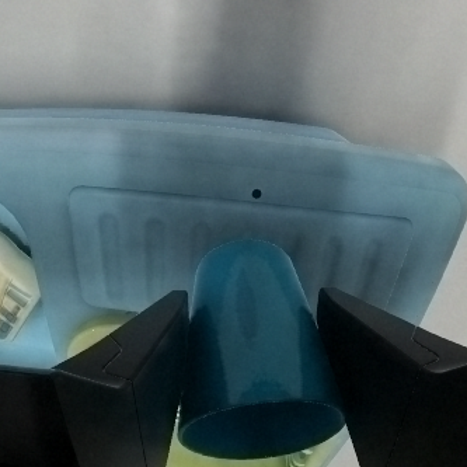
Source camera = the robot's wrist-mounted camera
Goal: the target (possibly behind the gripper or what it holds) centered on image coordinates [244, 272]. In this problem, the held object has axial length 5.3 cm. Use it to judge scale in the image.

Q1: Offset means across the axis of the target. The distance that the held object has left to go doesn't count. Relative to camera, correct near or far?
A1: Far

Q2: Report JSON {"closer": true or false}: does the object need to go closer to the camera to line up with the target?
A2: {"closer": false}

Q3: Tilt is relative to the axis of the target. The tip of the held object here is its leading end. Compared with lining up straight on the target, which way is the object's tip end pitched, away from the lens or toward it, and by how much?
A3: Toward the lens, 8°

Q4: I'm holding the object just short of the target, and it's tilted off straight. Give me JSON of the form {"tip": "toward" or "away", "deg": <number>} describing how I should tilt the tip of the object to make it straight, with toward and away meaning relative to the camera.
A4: {"tip": "away", "deg": 8}
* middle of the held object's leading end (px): (244, 274)
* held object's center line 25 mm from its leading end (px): (252, 340)
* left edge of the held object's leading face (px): (195, 279)
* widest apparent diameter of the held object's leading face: 98 px
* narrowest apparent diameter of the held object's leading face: 66 px
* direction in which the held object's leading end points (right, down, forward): [-0.03, -0.66, 0.75]
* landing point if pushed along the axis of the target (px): (242, 252)
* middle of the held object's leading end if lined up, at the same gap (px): (246, 295)
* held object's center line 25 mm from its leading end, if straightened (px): (249, 332)
